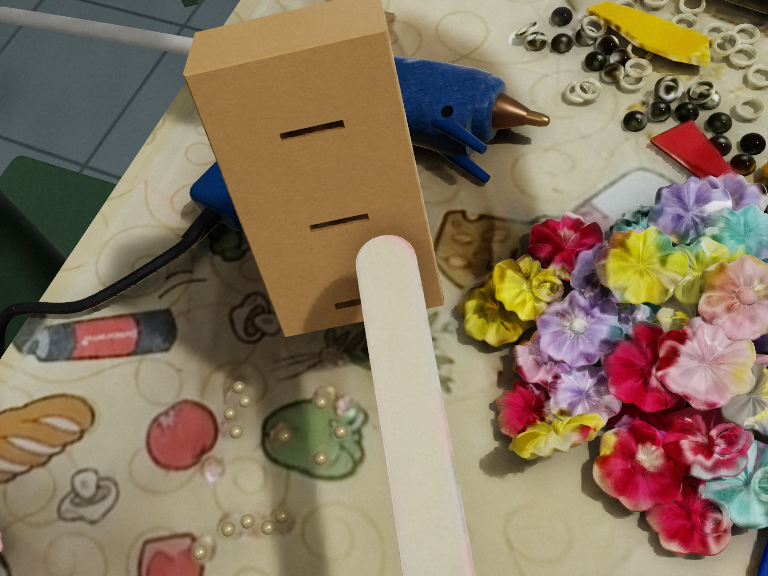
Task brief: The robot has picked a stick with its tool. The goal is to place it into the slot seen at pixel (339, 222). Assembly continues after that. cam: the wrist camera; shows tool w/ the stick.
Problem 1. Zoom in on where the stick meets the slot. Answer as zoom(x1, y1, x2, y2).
zoom(210, 90, 570, 450)
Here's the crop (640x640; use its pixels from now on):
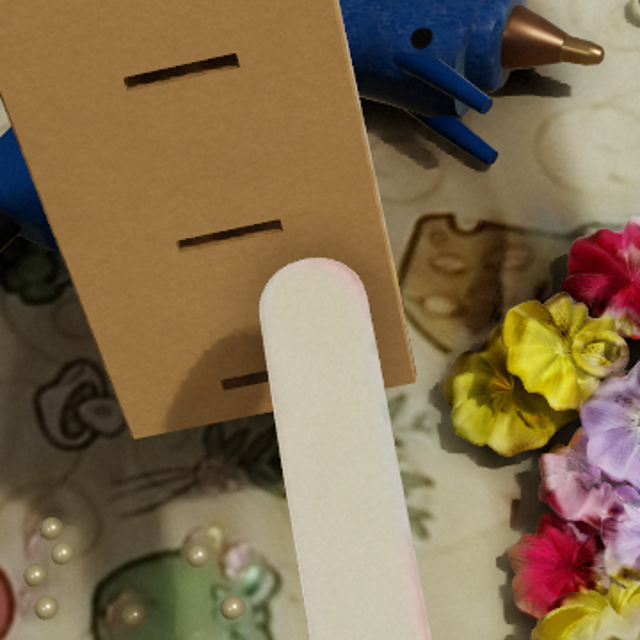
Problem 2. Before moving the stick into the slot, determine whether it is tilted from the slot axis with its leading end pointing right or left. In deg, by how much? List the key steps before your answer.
Leading end at (305, 260)
50 mm back along its center line: (365, 620)
If it were straight, that would be at (335, 526)
The difference has a component of 29.5 px right
At about 8.72 px/mm, that's 29.5 / 8.72 = 3.4 mm
Its back end leans asin(3.4 / 50) = 4° that way, so its leading end points left
So: 4° left
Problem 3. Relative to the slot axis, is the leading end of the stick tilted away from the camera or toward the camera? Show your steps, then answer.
If it were straight, the stick would be seen about 35° from end-on
It's seen about 61° from end-on
Its back end leans 61 - 35 = 26° away from the camera, so its leading end points toward the camera
So: toward
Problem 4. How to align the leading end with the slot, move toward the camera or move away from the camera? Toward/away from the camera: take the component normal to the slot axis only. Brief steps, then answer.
Leading end at (305, 260), slot at (229, 236)
Gap along the axis ≈ 10.8 mm
Pushed straight in, it lands at (300, 216)
Its miss has a component of 14.4 px toward the camera
Scale that way ≈ 5.9 px/mm
Offset = 14.4 / 5.9 = 2.4 mm
So: away
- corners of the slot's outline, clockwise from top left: (175, 241), (280, 218), (283, 231), (179, 253)
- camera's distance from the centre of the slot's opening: 20.9 cm
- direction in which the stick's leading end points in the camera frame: [-0.15, -0.89, 0.43]
